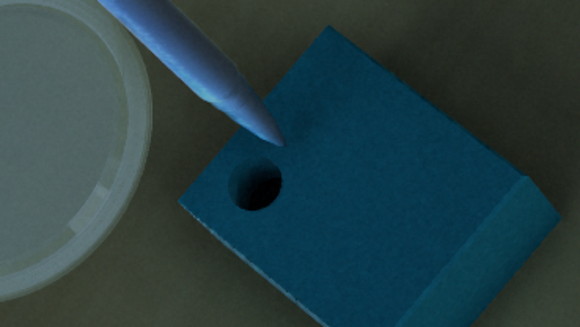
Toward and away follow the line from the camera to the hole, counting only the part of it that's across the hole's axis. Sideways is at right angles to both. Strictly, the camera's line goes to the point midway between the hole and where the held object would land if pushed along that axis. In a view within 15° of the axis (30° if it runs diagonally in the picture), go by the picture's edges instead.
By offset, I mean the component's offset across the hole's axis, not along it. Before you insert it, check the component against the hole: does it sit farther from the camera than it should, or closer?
Farther
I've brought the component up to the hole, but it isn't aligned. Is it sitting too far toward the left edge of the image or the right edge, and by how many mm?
The right edge, 9 mm
